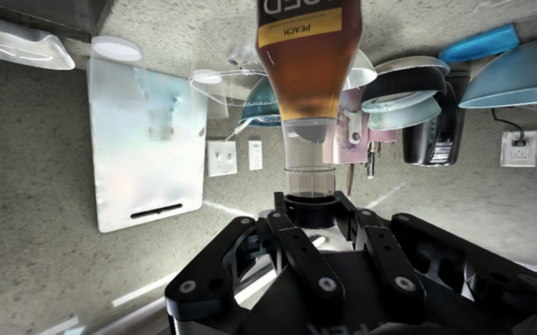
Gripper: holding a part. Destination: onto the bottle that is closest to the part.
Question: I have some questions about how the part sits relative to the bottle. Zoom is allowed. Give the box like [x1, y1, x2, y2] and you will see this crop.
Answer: [260, 160, 360, 260]
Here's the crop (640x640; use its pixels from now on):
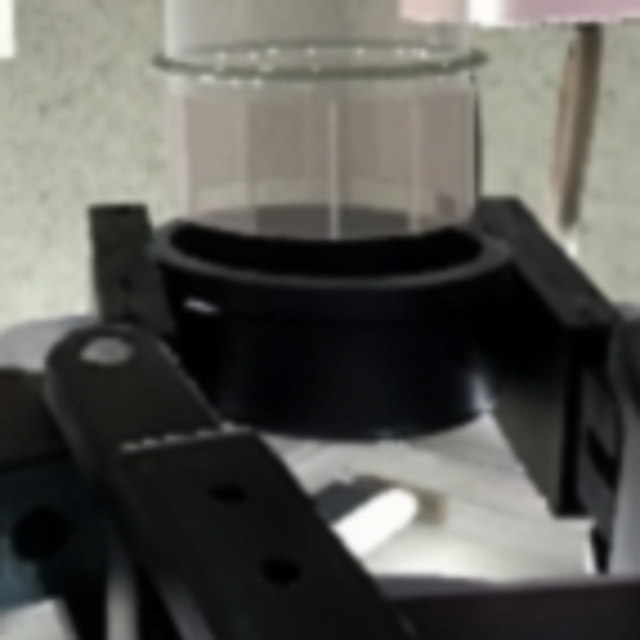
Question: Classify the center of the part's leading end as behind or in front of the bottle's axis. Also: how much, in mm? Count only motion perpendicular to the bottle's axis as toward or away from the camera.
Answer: Unclear from this view: somewhere between 10.0 mm in front and 1.0 mm behind. A closer look or another angle would help.
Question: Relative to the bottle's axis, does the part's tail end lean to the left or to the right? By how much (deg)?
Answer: 0°
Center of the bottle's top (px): (319, 203)
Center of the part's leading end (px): (322, 238)
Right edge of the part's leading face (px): (510, 242)
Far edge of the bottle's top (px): (318, 175)
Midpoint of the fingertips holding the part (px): (295, 271)
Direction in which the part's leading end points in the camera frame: [-0.02, -1.00, -0.09]
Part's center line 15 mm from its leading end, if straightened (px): (324, 364)
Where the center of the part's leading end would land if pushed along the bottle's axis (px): (322, 212)
